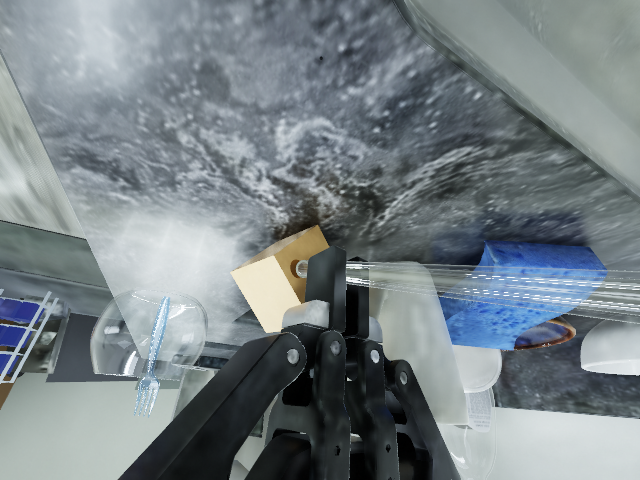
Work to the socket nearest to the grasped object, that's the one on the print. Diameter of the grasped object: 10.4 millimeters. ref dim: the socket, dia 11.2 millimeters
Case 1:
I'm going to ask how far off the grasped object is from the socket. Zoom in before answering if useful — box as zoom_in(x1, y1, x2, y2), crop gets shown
zoom_in(250, 220, 350, 320)
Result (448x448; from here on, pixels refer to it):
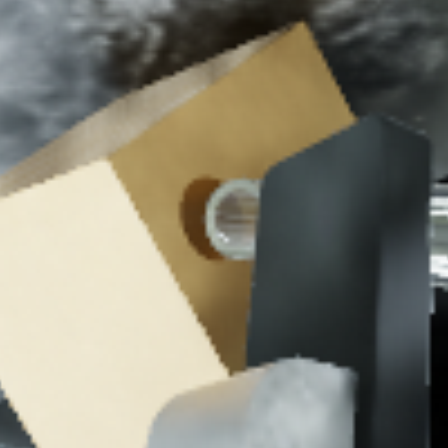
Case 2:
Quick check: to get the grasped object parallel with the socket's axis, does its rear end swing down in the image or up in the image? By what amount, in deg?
up, 11 degrees
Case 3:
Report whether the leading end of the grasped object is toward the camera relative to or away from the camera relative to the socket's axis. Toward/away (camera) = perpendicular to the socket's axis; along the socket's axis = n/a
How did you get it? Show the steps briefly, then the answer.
Leading end at (238, 218), socket at (213, 218)
Gap along the axis ≈ 2.0 mm
Pushed straight in, it lands at (227, 221)
Its miss has a component of 13.4 px away from the camera
Scale that way ≈ 5.41 px/mm
Offset = 13.4 / 5.41 = 2.5 mm
Answer: away
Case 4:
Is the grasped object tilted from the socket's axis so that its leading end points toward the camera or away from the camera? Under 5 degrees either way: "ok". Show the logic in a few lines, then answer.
Leading end at (238, 218)
10 mm back along its center line: (280, 222)
If it were straight, that would be at (294, 201)
The difference has a component of 15.4 px toward the camera
At about 5.34 px/mm, that's 15.4 / 5.34 = 2.9 mm
Its rear end leans asin(2.9 / 10) = 17° that way, so its leading end points away from the camera
Answer: away
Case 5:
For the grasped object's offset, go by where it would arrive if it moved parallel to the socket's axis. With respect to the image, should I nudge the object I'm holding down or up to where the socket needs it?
up
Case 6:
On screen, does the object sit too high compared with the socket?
No
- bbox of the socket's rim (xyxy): [180, 176, 244, 261]
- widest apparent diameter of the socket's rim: 87 px
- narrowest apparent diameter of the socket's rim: 61 px
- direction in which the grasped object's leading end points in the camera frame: [-0.56, 0.04, 0.82]
